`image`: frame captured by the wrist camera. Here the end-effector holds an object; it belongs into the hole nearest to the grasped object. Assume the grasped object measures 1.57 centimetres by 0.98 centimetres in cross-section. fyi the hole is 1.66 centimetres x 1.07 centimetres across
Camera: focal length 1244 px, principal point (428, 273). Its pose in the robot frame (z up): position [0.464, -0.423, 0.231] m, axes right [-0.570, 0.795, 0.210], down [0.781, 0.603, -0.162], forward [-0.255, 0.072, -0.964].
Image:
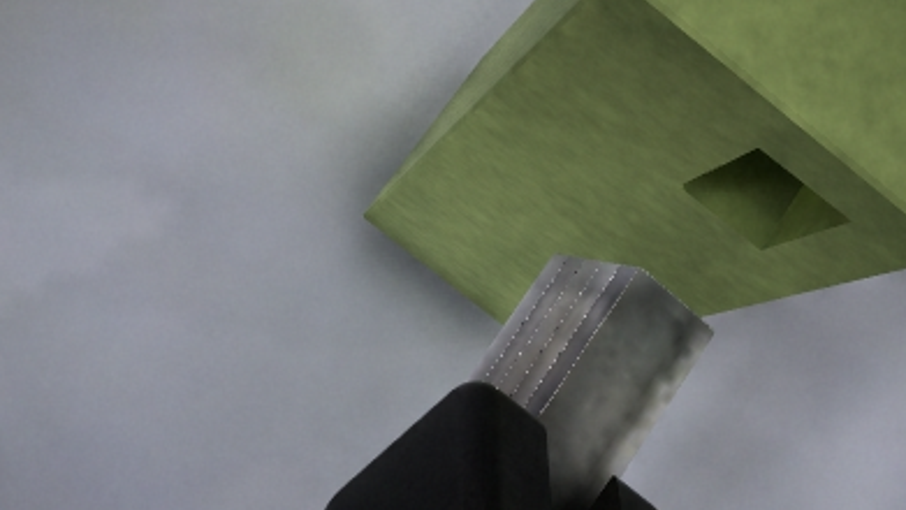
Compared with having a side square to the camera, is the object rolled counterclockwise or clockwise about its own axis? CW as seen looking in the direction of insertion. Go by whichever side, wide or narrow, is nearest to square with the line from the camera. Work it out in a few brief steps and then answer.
Across its leading end, its midline runs from (597, 256) to (668, 318)
Square to the camera, that would run from (588, 258) to (678, 317)
So it's rolled about 30° clockwise
Answer: Clockwise
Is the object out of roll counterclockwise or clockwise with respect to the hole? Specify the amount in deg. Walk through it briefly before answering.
Across its leading end, its midline runs from (597, 256) to (668, 318)
Matched to the hole, that would run from (591, 256) to (674, 318)
So it's rolled about 15° clockwise
Answer: Clockwise, 15 degrees
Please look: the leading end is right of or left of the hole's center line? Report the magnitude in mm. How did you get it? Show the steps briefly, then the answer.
Leading end at (633, 287), hole at (760, 202)
Gap along the axis ≈ 14.2 mm
Pushed straight in, it lands at (711, 170)
Its miss has a component of 57.9 px left
Scale that way ≈ 10.71 px/mm
Offset = 57.9 / 10.71 = 5.4 mm
Answer: Left, 5.4 mm
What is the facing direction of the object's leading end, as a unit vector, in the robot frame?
[-1.00, -0.02, 0.09]
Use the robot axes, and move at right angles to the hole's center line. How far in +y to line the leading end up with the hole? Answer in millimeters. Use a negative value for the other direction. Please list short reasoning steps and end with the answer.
Move right ≈ 5.4 mm, along [0.00, 0.97, 0.24]
Move away from the camera ≈ 0.4 mm, along [0.00, 0.24, -0.97]
y: 5.4 × 0.97 + 0.4 × 0.24 = 5.3 mm
Answer: 5.3
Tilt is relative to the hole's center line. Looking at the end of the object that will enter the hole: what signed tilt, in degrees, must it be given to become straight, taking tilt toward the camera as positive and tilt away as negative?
-5°
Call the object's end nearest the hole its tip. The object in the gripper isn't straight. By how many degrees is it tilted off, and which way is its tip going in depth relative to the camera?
5°, tip toward the camera
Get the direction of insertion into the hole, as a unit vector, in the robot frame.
[-1.00, 0.00, 0.00]
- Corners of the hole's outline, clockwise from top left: (678, 186), (760, 146), (851, 221), (759, 251)
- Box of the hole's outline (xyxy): [678, 146, 851, 251]
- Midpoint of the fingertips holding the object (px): (495, 506)
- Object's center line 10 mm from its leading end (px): (573, 376)
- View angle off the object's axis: 76 degrees
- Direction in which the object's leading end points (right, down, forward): [0.57, -0.80, 0.17]
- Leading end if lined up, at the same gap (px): (682, 321)
